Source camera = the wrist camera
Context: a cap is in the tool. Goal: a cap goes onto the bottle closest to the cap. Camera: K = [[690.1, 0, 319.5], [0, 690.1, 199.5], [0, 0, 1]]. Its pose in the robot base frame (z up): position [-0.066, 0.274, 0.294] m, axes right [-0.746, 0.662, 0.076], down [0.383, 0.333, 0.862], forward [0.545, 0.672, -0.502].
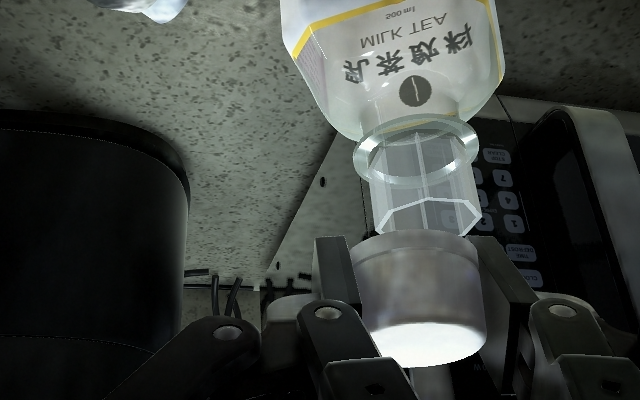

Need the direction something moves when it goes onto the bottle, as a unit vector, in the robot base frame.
[0.00, 0.00, -1.00]

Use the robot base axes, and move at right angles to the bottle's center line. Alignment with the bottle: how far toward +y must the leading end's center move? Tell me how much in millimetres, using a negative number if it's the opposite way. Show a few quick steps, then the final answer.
Move to the right ≈ 5.8 mm, along [-0.86, 0.51, 0.00]
Move away from the viewer ≈ 3.8 mm, along [0.51, 0.86, 0.00]
y: 5.8 × 0.51 + 3.8 × 0.86 = 6.2 mm
So: 6.2

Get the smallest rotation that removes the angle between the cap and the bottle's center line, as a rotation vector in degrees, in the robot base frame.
[-2, -3, 0]

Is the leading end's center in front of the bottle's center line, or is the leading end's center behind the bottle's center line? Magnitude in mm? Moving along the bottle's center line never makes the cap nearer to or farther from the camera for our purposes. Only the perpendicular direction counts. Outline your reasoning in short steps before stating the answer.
Leading end at (409, 258), bottle at (428, 223)
Gap along the axis ≈ 10.3 mm
Pushed straight on, it lands at (403, 220)
Its miss has a component of 7.1 px toward the viewer
Scale that way ≈ 1.85 px/mm
Offset = 7.1 / 1.85 = 3.8 mm
So: In front, 3.8 mm

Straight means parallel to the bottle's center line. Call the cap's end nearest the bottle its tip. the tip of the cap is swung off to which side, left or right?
right

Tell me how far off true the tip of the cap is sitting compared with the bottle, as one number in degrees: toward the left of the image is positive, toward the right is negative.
-3°

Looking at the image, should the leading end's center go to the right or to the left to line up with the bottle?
Right

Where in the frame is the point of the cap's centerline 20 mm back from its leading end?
(417, 339)

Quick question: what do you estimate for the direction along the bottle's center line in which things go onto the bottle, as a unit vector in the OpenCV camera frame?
[-0.08, -0.86, 0.50]

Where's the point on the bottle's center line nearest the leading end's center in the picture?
(434, 261)
